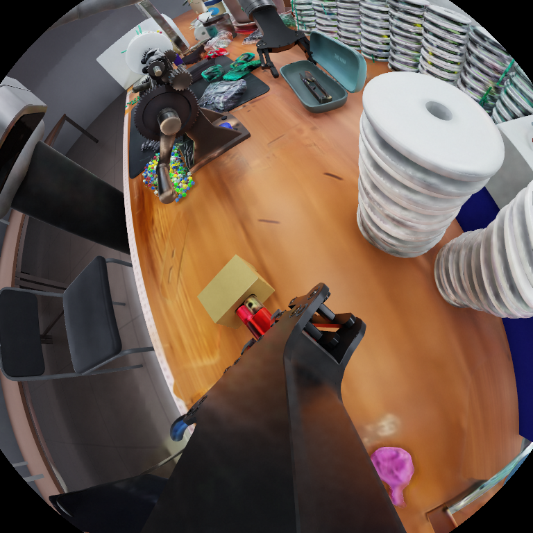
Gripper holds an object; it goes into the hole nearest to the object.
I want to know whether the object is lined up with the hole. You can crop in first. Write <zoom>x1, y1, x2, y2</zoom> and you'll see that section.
<zoom>200, 270, 300, 370</zoom>
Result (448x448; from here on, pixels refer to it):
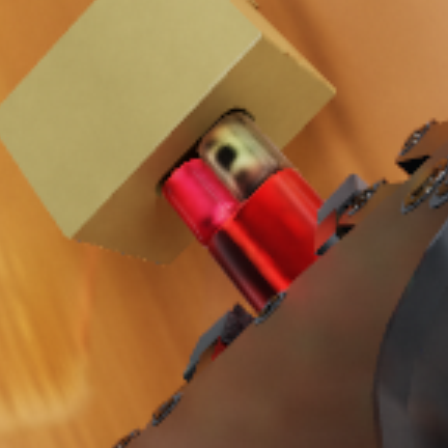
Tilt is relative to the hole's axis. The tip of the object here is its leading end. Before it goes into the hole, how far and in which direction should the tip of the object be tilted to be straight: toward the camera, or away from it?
7° toward the camera
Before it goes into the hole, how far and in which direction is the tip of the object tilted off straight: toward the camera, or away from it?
7° away from the camera
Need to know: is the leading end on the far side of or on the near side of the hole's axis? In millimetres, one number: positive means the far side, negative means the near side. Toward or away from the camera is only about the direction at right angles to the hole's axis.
-2.0
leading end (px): (204, 154)
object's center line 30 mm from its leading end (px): (298, 265)
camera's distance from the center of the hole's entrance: 18.4 cm
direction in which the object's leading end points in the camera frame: [-0.56, -0.51, 0.65]
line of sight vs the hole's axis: 60°
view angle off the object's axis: 53°
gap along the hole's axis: 0.8 mm
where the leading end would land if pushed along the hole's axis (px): (202, 151)
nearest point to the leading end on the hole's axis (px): (208, 158)
